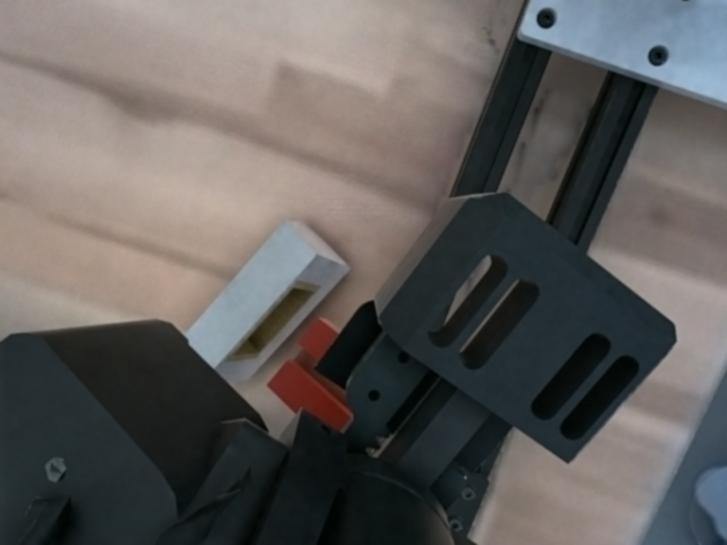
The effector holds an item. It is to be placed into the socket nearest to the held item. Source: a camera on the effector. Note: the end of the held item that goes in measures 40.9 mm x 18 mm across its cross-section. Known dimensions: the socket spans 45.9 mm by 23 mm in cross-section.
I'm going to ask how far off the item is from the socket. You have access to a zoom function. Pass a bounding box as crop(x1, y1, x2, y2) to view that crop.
crop(210, 270, 380, 440)
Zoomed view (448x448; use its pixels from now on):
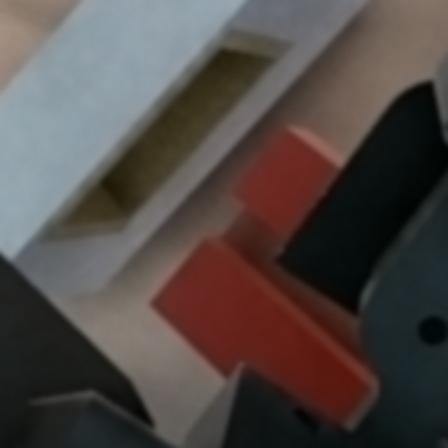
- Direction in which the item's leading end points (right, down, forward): [-0.77, -0.60, 0.23]
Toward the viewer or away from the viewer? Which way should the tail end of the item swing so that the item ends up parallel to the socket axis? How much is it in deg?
Toward, 3 degrees
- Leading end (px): (230, 210)
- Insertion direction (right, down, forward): [-0.67, -0.67, 0.32]
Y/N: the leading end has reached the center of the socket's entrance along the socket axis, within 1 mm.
No
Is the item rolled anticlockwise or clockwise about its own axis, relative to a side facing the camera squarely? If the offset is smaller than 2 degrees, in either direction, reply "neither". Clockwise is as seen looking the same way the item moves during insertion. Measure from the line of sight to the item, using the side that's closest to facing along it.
Anticlockwise
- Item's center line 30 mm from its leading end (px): (352, 317)
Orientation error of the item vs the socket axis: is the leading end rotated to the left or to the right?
Left
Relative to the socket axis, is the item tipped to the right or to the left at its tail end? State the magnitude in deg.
Right, 8 degrees
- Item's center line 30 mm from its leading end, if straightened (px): (334, 334)
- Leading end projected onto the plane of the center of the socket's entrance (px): (171, 140)
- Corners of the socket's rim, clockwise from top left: (221, 47), (276, 58), (128, 219), (58, 226)
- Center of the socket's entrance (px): (171, 138)
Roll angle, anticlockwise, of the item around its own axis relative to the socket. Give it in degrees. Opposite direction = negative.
-8
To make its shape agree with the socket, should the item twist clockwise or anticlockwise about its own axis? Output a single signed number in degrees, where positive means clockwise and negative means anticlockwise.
-8
